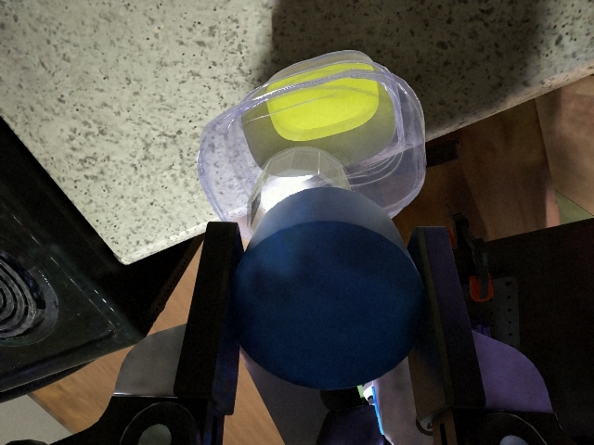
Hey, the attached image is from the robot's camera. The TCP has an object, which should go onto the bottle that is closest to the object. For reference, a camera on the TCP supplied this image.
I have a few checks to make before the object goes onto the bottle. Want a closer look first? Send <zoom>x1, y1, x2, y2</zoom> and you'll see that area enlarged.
<zoom>160, 110, 450, 400</zoom>
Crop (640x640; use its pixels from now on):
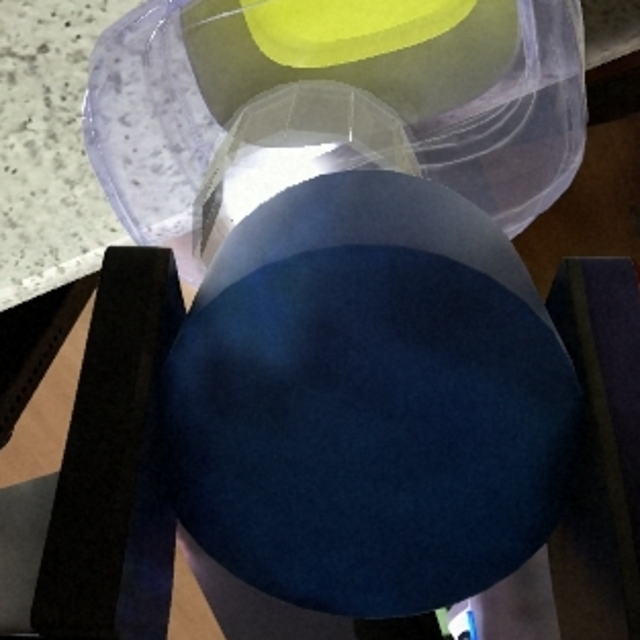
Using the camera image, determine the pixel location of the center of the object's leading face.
(364,328)
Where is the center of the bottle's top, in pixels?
(308,242)
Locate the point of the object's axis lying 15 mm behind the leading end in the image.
(365,391)
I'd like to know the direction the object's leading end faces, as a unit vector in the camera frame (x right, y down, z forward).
[0.06, -0.36, 0.93]
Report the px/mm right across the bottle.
6.7
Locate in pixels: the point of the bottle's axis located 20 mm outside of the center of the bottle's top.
(298,314)
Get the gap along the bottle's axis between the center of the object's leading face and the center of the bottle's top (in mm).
22.7
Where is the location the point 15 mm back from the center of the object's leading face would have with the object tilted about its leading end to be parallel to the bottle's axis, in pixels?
(364,404)
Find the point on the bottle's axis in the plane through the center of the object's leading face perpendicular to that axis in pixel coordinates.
(297,325)
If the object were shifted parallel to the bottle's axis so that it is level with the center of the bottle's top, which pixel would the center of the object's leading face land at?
(364,244)
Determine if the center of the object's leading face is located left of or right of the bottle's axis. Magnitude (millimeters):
8.5 mm right
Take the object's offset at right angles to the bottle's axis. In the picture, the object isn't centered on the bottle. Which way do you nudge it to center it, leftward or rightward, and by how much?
Leftward, 8.5 mm
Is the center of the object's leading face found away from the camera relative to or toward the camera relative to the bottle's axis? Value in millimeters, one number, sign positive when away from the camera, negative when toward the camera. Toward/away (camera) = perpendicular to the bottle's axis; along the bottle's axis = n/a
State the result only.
-0.4
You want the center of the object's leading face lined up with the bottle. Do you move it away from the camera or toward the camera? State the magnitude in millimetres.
0.4 mm away
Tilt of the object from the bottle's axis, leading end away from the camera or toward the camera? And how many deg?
6.4° away
